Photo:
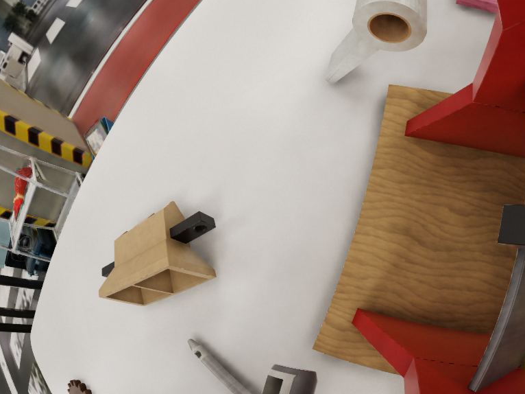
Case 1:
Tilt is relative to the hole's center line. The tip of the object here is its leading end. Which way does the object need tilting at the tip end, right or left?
Right
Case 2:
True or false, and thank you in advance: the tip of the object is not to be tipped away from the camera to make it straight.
True
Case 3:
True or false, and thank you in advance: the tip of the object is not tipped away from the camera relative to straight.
False
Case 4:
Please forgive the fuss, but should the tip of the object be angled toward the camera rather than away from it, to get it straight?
Yes
